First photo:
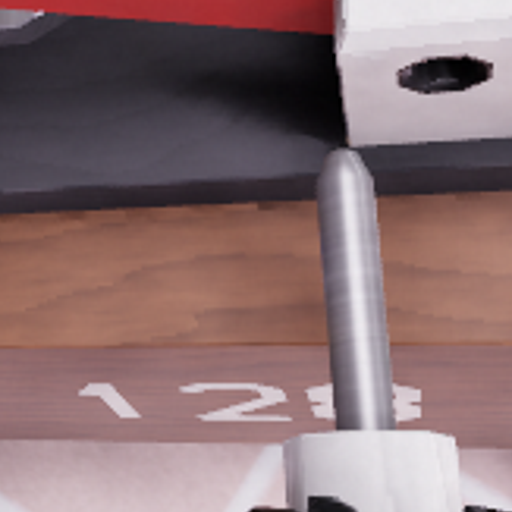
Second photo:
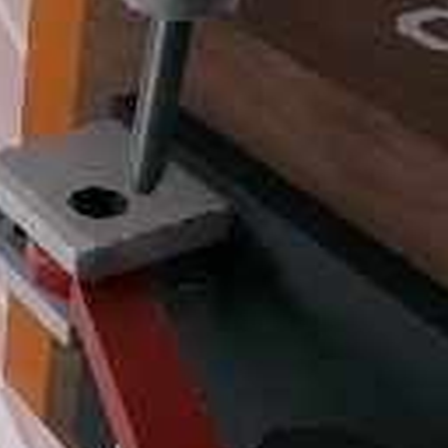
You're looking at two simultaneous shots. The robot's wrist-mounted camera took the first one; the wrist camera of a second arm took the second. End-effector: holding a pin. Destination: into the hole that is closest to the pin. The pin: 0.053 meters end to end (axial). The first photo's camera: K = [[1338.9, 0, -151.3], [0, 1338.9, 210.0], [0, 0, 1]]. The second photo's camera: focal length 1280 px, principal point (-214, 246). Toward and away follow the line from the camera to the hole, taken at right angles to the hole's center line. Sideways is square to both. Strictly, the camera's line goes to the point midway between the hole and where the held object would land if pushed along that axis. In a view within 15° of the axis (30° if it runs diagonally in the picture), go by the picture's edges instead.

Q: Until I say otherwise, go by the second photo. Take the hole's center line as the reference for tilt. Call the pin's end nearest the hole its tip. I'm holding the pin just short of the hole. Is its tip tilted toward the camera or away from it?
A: Toward the camera.
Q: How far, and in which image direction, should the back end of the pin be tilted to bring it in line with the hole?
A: 2° to the left
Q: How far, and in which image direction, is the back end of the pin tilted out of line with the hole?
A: 2° to the right
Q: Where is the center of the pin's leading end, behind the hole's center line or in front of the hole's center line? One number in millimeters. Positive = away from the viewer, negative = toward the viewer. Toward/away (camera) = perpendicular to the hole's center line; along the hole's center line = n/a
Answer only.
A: -7.1
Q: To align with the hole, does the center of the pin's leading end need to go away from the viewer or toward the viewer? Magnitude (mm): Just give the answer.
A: 7.1 mm away
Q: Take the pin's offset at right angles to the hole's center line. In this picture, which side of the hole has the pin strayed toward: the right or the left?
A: It has strayed toward the right.
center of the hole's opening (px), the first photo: (443, 74)
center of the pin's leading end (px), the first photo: (341, 152)
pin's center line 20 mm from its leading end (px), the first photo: (360, 368)
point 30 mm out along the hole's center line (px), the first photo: (464, 398)
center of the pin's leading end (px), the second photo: (142, 191)
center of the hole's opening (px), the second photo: (98, 203)
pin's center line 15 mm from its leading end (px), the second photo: (161, 86)
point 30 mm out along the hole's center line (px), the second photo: (122, 4)
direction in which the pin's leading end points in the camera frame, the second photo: [-0.02, 0.86, 0.51]
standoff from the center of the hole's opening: 7.2 mm
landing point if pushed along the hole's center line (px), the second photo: (135, 236)
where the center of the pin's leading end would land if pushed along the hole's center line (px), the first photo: (338, 81)
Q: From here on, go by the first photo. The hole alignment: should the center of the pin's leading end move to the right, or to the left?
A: right
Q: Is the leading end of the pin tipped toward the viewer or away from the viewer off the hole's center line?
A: toward
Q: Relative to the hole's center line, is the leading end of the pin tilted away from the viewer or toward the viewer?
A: toward
